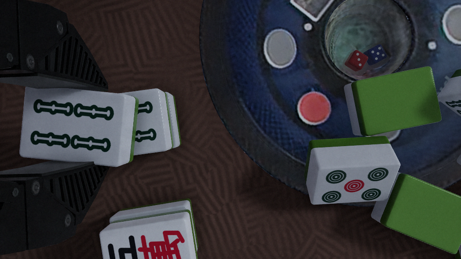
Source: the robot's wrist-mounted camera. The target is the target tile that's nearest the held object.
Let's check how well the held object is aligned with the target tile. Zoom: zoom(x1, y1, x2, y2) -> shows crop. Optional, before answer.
zoom(0, 9, 250, 259)
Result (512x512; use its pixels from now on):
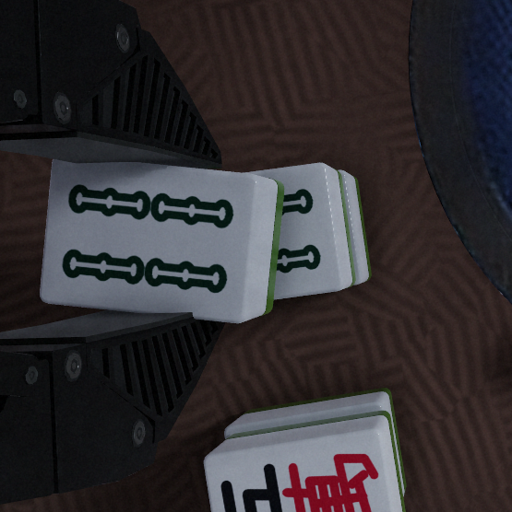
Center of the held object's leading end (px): [187, 238]
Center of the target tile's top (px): [245, 237]
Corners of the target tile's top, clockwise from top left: [145, 184], [327, 160], [344, 290], [162, 315]
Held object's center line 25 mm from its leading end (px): [147, 239]
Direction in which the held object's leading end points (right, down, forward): [0.01, -0.02, 1.00]
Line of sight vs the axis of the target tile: 16°
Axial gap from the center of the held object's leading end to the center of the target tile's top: 0.003 m
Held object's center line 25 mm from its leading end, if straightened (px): [149, 237]
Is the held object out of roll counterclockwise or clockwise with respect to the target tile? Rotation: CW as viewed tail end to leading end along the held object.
Clockwise
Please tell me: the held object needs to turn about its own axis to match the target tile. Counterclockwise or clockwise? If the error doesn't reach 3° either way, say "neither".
Counterclockwise
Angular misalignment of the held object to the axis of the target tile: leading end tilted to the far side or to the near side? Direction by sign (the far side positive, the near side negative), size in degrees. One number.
-1
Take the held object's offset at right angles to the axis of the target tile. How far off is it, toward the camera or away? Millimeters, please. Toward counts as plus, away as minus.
-14 mm
